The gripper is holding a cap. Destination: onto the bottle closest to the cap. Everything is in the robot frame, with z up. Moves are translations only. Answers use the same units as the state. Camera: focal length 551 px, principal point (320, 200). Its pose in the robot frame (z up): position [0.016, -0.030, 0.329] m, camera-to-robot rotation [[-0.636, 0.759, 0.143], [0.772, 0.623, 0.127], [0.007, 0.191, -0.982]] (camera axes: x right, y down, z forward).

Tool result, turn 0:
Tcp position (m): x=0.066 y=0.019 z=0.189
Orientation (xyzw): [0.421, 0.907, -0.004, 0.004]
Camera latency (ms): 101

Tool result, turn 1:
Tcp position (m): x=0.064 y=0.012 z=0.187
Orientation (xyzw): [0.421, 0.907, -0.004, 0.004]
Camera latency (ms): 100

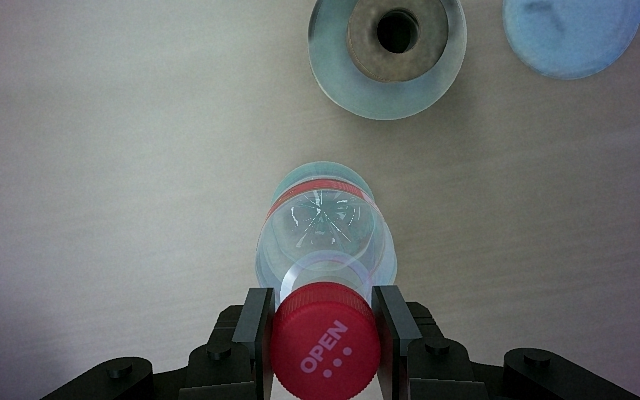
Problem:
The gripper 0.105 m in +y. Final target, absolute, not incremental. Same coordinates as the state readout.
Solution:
x=0.064 y=0.117 z=0.187
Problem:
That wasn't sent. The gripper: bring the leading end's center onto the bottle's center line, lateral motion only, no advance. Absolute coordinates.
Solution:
x=0.065 y=0.015 z=0.187
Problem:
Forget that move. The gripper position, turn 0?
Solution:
x=0.066 y=0.019 z=0.189
